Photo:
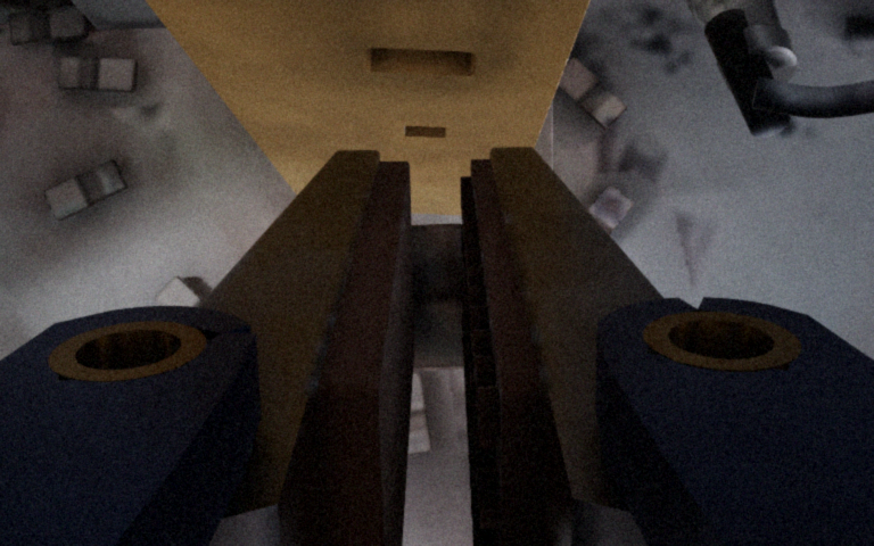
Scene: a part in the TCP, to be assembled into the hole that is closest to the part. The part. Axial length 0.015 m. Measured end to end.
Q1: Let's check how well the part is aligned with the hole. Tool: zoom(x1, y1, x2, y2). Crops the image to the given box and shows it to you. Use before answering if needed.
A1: zoom(250, 10, 700, 460)
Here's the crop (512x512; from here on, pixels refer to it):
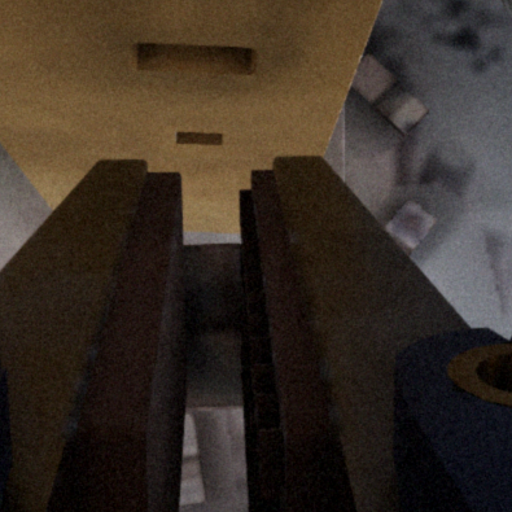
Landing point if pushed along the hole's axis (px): (216, 70)
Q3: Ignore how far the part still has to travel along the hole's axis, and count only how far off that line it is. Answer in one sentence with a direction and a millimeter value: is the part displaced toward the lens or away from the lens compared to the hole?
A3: It is displaced 2.9 mm away from the lens.
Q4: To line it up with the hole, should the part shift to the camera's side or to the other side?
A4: the camera's side
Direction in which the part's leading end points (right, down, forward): [-0.04, -0.99, 0.13]
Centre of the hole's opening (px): (192, 59)
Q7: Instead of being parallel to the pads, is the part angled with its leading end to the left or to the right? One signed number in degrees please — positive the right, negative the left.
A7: -1
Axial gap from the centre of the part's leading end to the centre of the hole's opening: 17.0 mm
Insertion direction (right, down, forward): [0.05, -0.99, 0.11]
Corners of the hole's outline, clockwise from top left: (122, 42), (260, 47), (257, 75), (129, 69)
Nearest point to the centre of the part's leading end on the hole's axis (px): (183, 239)
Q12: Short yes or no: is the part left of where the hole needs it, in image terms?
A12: No
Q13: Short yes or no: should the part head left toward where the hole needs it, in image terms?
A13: Yes
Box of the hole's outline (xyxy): [122, 42, 260, 75]
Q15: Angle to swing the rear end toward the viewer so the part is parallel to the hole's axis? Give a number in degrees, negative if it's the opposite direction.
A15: -1
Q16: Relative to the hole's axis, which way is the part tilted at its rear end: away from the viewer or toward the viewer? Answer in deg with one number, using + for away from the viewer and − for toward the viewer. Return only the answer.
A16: -1
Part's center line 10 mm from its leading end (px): (213, 351)
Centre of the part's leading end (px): (208, 245)
